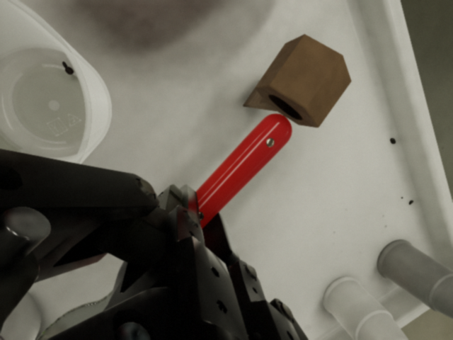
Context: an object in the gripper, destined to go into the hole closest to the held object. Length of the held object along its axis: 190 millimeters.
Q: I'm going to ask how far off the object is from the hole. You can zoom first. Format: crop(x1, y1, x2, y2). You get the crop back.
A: crop(180, 30, 360, 210)
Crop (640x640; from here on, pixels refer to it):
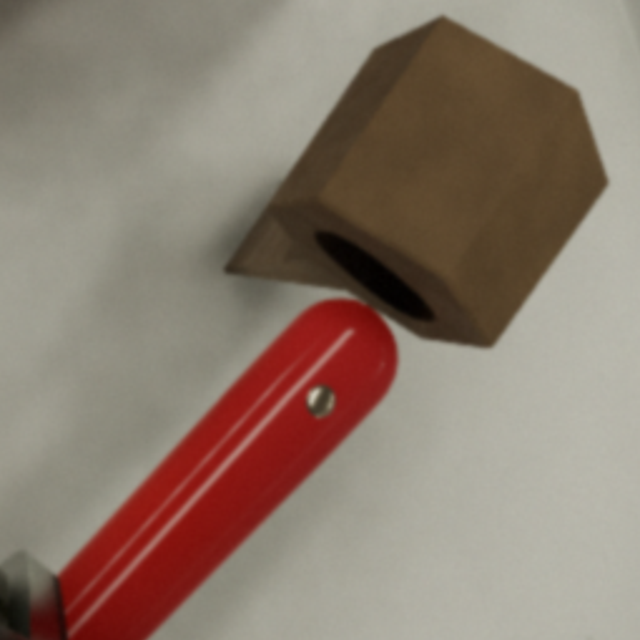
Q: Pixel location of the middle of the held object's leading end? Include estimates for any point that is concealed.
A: (378, 318)
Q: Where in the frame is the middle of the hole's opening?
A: (374, 277)
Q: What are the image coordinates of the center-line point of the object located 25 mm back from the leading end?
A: (261, 440)
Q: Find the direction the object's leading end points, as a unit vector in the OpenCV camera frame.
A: [0.69, -0.71, 0.12]
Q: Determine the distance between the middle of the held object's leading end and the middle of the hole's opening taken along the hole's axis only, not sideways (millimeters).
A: 3 mm
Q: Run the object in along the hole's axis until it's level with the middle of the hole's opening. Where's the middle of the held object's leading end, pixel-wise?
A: (391, 299)
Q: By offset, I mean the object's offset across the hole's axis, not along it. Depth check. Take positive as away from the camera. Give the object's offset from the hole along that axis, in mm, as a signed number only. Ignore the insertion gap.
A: +5
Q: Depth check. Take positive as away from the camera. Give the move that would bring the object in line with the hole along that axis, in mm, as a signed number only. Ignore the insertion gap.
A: -5
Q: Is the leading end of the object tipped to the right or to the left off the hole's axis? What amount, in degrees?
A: right, 8.7 degrees
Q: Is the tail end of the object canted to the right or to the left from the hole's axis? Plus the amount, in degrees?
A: left, 8.7 degrees
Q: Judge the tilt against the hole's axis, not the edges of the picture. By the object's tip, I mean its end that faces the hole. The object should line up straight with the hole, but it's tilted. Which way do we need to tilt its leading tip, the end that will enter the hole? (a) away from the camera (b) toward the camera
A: b
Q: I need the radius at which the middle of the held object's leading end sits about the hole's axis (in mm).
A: 6 mm
